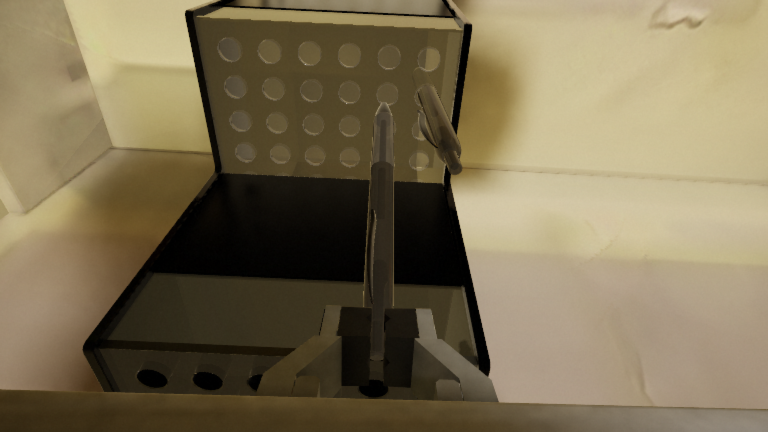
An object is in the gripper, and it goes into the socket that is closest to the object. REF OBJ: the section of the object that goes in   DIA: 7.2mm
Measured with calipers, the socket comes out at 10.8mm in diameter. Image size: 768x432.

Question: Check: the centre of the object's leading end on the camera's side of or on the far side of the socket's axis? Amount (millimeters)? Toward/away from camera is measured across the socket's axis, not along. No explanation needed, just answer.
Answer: far side, 4 mm
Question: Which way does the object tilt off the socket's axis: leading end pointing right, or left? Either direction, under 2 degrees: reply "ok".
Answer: ok
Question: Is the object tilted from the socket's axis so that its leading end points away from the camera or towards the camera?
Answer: towards
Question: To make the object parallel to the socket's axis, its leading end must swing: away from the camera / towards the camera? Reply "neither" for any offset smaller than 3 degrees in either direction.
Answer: away
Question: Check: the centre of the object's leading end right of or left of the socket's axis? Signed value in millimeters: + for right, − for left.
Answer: -1
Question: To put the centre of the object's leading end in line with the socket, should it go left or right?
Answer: right
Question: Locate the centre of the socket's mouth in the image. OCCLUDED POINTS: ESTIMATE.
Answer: [387, 95]
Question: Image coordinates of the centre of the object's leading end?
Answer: [384, 104]
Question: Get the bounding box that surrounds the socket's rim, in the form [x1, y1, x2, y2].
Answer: [377, 85, 397, 105]
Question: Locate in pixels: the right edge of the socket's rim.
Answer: [397, 96]
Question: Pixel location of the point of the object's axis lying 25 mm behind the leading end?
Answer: [383, 131]
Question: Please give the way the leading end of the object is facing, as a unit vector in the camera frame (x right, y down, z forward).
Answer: [0.02, -0.72, 0.69]
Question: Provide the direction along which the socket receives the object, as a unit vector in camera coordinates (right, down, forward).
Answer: [0.03, -0.57, 0.82]
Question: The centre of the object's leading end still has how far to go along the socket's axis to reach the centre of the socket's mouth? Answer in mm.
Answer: 3 mm
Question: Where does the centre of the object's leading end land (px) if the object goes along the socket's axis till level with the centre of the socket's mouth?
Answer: [384, 102]
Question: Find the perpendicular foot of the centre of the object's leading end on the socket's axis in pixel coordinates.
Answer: [387, 96]
